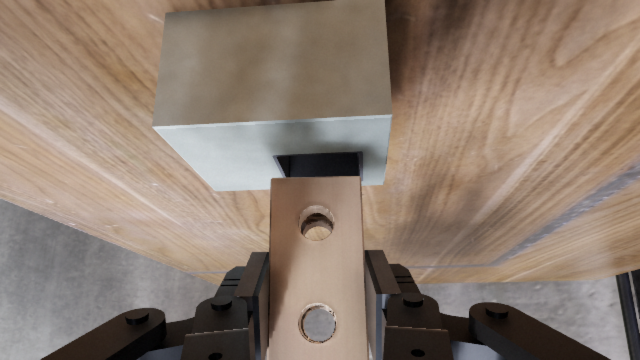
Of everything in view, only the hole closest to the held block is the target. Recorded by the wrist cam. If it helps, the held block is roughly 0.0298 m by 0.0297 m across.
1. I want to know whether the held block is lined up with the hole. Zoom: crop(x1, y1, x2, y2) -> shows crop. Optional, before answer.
crop(210, 0, 570, 360)
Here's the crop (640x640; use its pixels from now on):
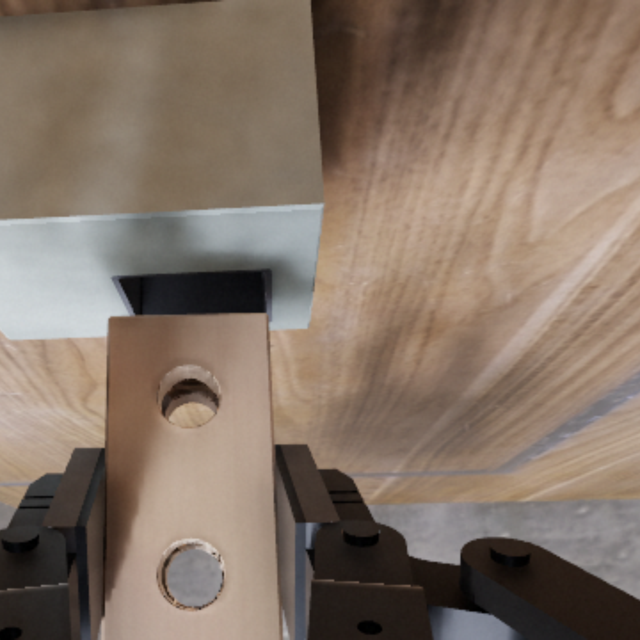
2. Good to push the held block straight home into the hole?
No. Roll the held block 4 deg anticlockwise, as seen from its back end. Move the held block 1.6 mm to the right and 14.4 mm away from the viewer. Then slide it straight in.
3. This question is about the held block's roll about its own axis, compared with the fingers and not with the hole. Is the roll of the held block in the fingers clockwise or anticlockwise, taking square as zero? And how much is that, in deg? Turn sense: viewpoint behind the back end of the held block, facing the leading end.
1 deg anticlockwise
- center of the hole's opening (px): (197, 300)
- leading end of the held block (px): (190, 337)
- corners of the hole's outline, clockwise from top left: (117, 278), (265, 271), (266, 320), (140, 325)
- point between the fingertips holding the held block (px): (191, 508)
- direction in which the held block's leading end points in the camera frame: [-0.01, -0.95, 0.32]
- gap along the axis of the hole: 13.2 mm
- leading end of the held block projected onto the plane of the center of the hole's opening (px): (189, 276)
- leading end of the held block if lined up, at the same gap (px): (198, 357)
